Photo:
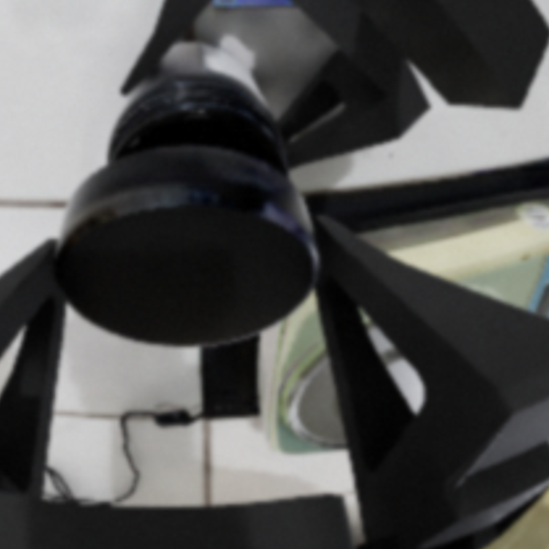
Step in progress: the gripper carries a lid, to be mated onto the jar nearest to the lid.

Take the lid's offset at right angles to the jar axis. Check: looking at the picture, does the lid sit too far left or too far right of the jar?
Too far left

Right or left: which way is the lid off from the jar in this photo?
It's off to the left.

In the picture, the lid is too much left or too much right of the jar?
Too much left

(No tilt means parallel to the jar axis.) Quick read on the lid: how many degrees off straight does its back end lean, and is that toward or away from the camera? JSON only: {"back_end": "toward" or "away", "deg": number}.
{"back_end": "away", "deg": 15}

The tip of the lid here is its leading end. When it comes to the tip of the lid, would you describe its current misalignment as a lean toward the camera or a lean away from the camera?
Toward
